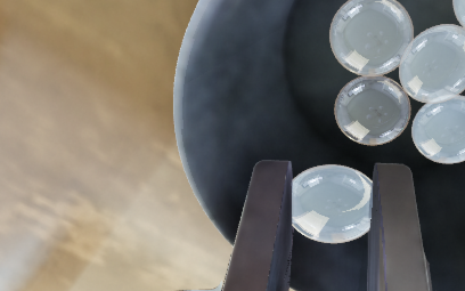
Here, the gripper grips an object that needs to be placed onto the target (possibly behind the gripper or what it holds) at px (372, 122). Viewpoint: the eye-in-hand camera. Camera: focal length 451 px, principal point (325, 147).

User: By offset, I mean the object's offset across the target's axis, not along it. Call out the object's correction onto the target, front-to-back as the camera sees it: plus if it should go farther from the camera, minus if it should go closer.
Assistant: -3.2 mm
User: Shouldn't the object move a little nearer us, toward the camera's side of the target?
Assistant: Yes
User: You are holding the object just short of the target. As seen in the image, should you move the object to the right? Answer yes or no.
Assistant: Yes
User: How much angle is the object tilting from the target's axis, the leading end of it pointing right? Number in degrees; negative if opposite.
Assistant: -3
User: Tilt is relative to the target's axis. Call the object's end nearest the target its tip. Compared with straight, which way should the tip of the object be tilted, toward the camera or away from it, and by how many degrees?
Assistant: Away from the camera, 8°
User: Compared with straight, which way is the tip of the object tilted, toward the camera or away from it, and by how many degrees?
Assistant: Toward the camera, 8°
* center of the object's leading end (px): (332, 192)
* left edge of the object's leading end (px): (288, 189)
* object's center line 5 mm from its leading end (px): (332, 210)
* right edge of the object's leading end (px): (377, 194)
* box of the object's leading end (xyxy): [288, 159, 377, 220]
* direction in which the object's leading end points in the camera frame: [0.05, -0.66, 0.75]
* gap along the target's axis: 0.0241 m
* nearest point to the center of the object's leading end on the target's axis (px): (370, 182)
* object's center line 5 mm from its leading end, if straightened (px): (330, 208)
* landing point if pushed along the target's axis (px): (341, 131)
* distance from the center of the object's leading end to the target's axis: 0.0080 m
